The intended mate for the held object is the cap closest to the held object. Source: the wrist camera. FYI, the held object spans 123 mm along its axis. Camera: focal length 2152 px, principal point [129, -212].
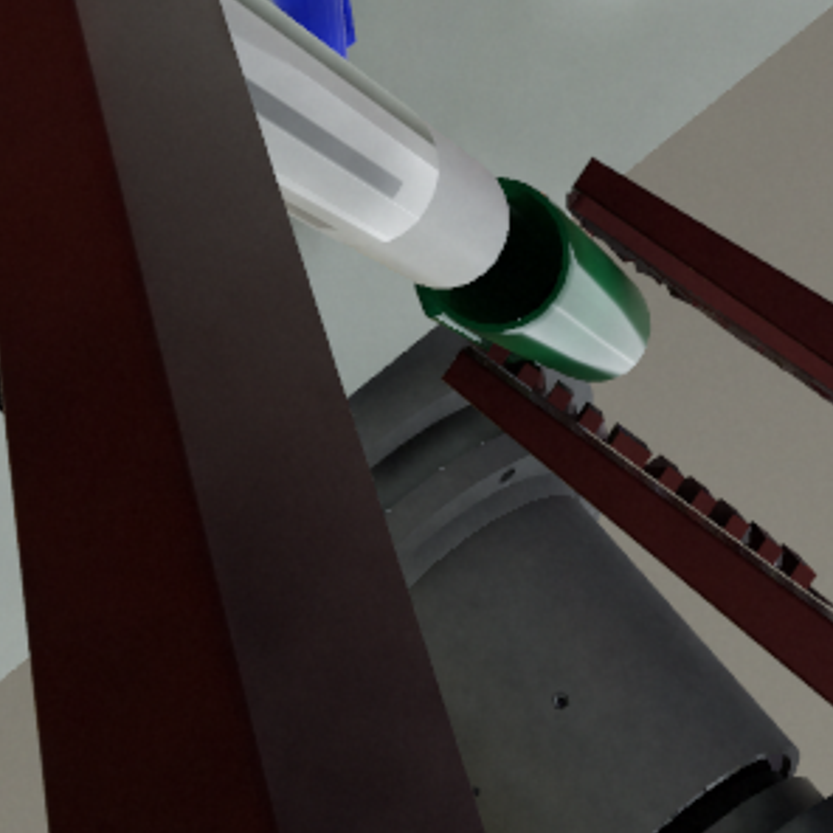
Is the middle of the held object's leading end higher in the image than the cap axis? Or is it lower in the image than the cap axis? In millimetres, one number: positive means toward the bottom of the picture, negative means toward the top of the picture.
-1
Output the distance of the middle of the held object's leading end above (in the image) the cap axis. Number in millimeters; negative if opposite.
+1
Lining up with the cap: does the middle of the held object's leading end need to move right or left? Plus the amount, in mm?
2 mm right
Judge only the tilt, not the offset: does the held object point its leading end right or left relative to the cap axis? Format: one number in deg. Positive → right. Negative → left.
0
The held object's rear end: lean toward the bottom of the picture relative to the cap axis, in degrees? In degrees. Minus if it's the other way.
+1
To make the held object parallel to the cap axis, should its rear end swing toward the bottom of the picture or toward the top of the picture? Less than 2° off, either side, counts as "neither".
neither
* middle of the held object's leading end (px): [445, 221]
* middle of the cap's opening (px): [493, 253]
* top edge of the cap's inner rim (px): [488, 184]
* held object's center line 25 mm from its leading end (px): [361, 167]
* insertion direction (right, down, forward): [0.42, 0.37, 0.83]
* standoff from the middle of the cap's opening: 11 mm
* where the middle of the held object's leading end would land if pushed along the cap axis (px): [477, 243]
